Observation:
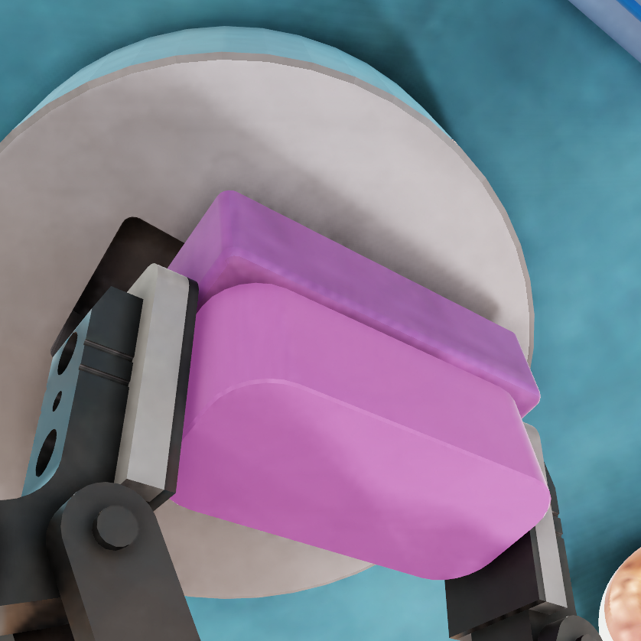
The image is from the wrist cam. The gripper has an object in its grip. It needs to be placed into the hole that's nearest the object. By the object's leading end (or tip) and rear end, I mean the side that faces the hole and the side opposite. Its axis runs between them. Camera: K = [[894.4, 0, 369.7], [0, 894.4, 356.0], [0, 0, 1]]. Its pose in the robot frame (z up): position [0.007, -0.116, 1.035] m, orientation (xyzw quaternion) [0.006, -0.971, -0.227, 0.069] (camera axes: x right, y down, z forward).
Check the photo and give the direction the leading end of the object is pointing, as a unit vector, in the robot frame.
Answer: [0.05, -0.28, -0.96]
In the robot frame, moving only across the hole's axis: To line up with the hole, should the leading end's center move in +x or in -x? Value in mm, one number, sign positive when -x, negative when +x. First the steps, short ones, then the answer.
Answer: Move right ≈ -18.0 mm, along [-0.99, -0.10, 0.00]
Move away from the camera ≈ 10.3 mm, along [-0.10, 0.99, 0.00]
x: -18.0 × -0.99 + 10.3 × -0.1 = 16.8 mm
Answer: -16.8
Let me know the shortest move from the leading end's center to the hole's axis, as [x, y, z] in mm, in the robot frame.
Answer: [16.9, 12.2, 0.0]
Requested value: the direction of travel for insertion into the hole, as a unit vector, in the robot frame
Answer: [0.00, 0.00, -1.00]
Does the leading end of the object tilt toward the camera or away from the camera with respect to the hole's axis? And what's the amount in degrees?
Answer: 17° toward
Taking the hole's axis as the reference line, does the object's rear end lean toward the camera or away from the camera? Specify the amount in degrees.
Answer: 17° away
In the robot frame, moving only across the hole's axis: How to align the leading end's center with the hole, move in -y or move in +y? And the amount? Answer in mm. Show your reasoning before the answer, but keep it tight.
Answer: Move right ≈ -18.0 mm, along [-0.99, -0.10, 0.00]
Move away from the camera ≈ 10.3 mm, along [-0.10, 0.99, 0.00]
y: -18.0 × -0.1 + 10.3 × 0.99 = 12.0 mm
Answer: 12.0 mm +y
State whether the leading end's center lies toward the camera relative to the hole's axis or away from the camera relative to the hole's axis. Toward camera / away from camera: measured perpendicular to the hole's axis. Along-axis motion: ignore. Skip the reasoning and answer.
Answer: toward
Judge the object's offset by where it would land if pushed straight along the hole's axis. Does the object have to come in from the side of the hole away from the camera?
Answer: No
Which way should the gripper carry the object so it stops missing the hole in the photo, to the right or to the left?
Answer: It should carry it to the left.
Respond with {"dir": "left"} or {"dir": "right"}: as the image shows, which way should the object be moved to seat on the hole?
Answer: {"dir": "left"}
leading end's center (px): (335, 329)
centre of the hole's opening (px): (243, 366)
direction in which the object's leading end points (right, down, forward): [-0.16, -0.68, 0.72]
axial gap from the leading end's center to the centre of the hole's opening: 9.7 mm
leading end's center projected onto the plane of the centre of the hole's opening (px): (330, 308)
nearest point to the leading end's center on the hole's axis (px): (243, 390)
